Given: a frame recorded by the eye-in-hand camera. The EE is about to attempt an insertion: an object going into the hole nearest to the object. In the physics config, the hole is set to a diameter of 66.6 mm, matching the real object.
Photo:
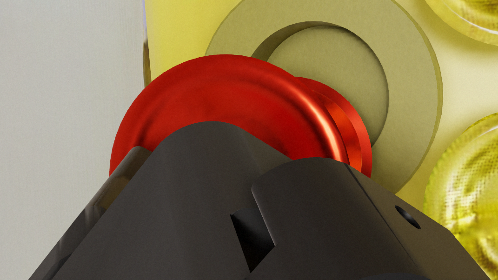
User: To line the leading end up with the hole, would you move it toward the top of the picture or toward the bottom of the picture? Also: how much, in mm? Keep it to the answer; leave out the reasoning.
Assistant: up, 22.7 mm
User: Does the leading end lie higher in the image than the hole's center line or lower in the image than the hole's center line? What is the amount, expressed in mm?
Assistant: lower, 22.7 mm
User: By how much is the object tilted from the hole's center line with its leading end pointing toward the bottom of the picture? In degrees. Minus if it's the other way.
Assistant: +2
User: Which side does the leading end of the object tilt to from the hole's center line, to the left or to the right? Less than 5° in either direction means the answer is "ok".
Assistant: ok
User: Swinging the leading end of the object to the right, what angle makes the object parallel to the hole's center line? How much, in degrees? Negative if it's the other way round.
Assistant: +1
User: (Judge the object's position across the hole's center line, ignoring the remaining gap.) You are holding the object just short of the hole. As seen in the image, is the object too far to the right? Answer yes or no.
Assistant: No
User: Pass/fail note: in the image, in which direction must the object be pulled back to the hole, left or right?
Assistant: Right
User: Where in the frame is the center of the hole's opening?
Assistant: (311, 98)
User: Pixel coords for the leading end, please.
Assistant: (291, 157)
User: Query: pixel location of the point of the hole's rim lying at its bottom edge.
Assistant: (311, 174)
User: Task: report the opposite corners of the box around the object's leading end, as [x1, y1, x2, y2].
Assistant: [215, 76, 372, 238]
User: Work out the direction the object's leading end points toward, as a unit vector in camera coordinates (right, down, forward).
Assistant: [0.29, -0.03, 0.96]
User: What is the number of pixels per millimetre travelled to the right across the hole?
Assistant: 2.2
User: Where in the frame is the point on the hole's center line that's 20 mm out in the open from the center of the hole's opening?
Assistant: (299, 100)
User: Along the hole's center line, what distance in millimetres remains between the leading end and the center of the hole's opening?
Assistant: Unclear when looking along the axis: probably 8 to 37 mm. A side view would help.
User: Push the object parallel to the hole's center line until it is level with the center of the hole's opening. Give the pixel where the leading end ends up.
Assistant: (307, 150)
